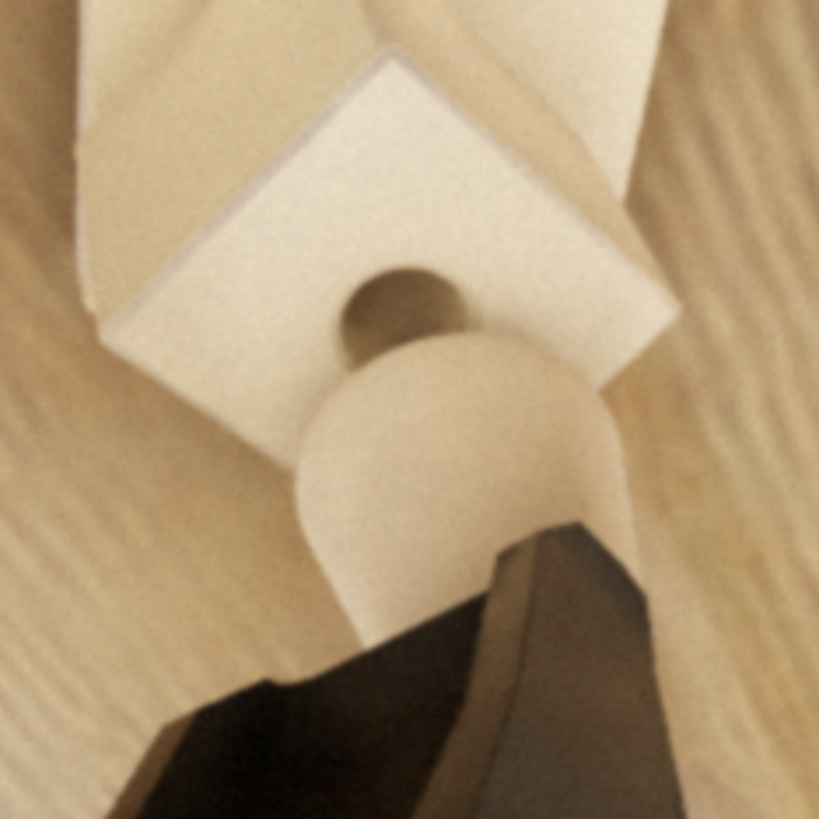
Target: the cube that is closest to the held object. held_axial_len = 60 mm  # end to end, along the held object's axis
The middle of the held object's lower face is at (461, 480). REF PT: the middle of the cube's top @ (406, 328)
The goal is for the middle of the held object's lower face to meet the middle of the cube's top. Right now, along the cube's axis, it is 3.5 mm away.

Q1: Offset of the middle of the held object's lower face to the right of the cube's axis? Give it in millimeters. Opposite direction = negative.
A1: +0.2
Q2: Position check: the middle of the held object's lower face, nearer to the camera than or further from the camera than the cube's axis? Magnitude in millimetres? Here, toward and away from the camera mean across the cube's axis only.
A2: 11.7 mm further
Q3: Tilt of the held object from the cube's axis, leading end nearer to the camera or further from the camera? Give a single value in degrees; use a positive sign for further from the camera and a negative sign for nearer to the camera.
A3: +7
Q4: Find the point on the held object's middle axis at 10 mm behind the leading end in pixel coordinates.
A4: (485, 549)
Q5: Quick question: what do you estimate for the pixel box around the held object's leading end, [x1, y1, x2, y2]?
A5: [296, 330, 620, 615]
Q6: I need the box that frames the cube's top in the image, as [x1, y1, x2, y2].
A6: [89, 36, 690, 562]
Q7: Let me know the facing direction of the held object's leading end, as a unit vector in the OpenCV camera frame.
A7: [-0.28, -0.55, 0.78]
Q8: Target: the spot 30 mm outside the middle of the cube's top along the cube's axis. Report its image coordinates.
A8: (497, 590)
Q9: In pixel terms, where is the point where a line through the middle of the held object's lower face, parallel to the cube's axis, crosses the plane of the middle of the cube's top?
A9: (452, 453)
